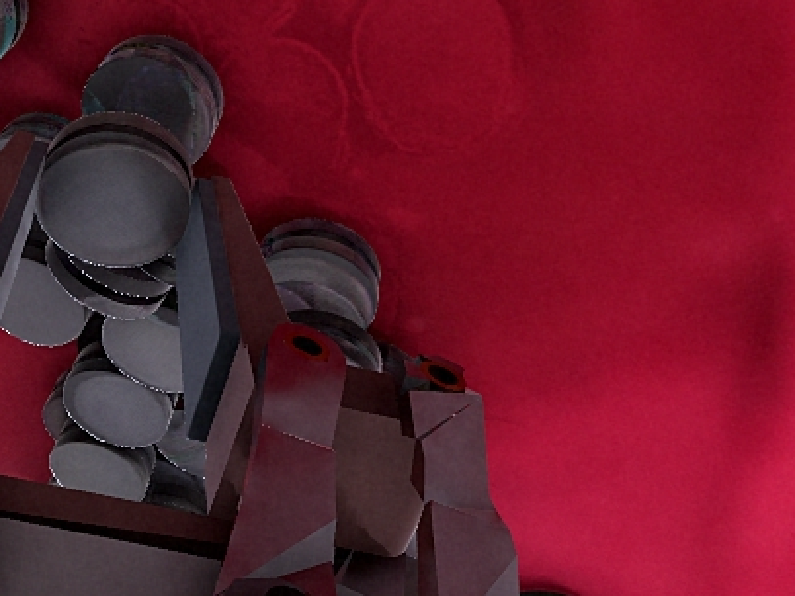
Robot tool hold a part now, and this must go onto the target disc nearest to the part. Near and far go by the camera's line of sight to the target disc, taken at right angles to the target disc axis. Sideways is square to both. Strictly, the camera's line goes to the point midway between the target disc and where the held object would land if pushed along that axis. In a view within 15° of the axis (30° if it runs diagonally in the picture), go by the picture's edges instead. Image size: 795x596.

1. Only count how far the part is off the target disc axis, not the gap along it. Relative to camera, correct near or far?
Near
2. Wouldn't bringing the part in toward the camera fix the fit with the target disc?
Yes
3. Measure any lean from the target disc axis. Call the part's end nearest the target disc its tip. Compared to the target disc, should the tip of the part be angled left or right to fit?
Right.
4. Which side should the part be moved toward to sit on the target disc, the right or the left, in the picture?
left
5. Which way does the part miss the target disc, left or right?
right
